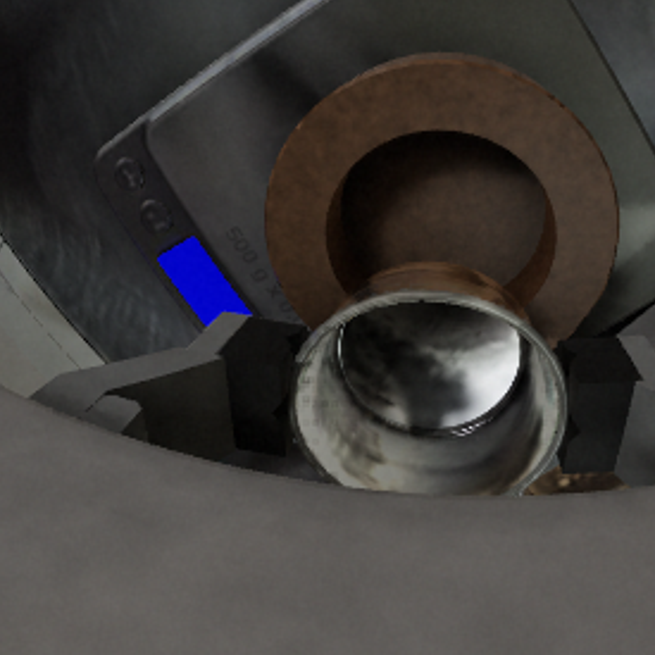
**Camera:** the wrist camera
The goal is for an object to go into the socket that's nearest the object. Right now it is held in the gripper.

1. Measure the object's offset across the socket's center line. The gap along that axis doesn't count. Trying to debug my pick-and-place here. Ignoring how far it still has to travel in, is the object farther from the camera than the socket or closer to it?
Farther
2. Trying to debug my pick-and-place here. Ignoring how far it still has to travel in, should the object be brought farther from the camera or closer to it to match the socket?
Closer
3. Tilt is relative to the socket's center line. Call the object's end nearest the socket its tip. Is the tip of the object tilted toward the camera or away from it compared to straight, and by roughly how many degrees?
Away from the camera, 10°
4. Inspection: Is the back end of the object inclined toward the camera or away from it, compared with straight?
The back end is inclined 10° toward the camera.
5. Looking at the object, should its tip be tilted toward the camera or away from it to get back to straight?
toward
